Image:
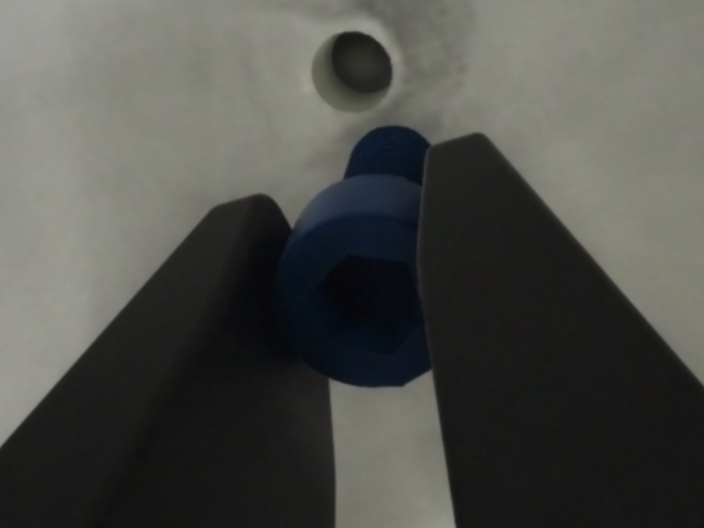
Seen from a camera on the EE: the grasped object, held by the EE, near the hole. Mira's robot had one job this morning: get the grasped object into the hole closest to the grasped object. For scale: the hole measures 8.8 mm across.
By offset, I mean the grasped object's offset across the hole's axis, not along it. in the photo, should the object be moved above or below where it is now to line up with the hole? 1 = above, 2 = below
1
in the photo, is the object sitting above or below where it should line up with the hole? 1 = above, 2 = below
2
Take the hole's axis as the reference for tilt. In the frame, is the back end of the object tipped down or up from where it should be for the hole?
down
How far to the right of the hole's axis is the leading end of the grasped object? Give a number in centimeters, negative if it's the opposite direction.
0.66
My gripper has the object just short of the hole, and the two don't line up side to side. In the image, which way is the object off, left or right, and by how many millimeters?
Right, 6.6 mm
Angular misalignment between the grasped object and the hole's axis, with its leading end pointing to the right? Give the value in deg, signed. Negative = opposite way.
-2
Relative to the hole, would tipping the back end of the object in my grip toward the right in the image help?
No
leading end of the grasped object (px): (393, 166)
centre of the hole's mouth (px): (351, 72)
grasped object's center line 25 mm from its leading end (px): (371, 285)
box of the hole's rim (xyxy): [312, 32, 391, 111]
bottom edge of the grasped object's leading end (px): (393, 207)
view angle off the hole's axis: 11°
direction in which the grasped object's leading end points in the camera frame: [0.08, -0.32, 0.94]
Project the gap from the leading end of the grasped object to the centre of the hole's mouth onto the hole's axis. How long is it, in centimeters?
Hard to tell when looking along the axis: roughly 1.10 to 2.30 cm. A look from the side would settle it.
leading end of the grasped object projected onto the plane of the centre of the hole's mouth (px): (410, 125)
